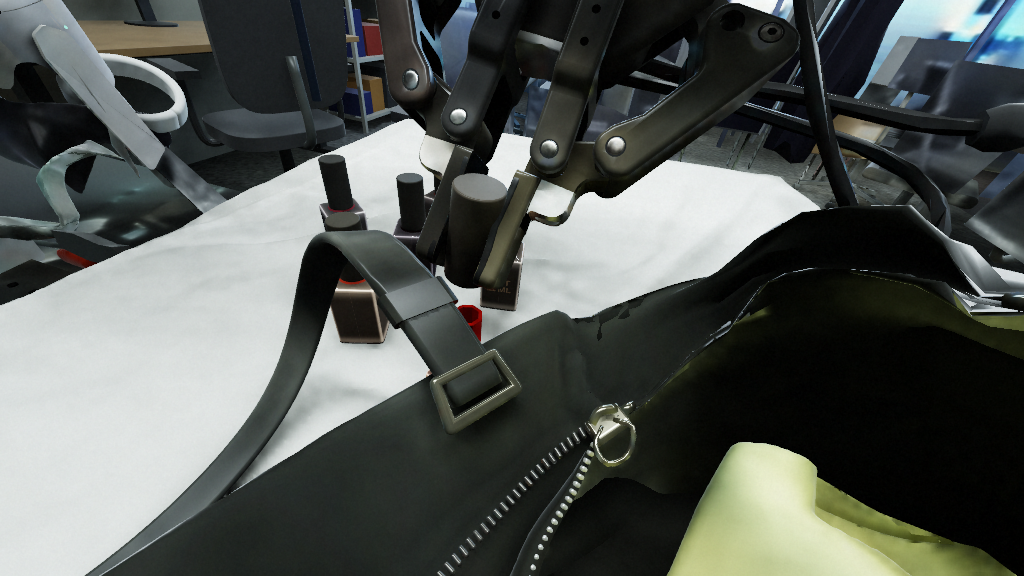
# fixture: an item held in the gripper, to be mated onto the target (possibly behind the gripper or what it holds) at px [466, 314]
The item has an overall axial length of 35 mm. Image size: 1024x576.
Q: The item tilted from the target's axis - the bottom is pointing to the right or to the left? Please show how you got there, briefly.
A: Bottom at (467, 273)
30 mm back along its center line: (478, 200)
If it were straight, that would be at (468, 195)
The difference has a component of 9.6 px to the right
At about 3.25 px/mm, that's 9.6 / 3.25 = 3.0 mm
Its rear end leans asin(3.0 / 30) = 6° that way, so its bottom points to the left
=> left
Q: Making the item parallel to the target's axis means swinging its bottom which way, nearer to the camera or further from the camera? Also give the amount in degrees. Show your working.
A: Bottom at (467, 273)
30 mm back along its center line: (478, 200)
If it were straight, that would be at (468, 195)
The difference has a component of 3.4 px nearer to the camera
At about 1.42 px/mm, that's 3.4 / 1.42 = 2.4 mm
Its rear end leans asin(2.4 / 30) = 5° that way, so its bottom points further from the camera
=> nearer, 5°
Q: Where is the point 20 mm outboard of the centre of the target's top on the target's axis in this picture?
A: (467, 274)
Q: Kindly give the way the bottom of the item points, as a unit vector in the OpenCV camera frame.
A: [-0.19, 0.72, 0.67]
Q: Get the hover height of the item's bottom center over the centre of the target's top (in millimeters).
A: 20.7 mm
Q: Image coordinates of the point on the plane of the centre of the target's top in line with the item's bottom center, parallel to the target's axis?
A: (466, 314)
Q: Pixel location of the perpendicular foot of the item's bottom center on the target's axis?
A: (467, 273)
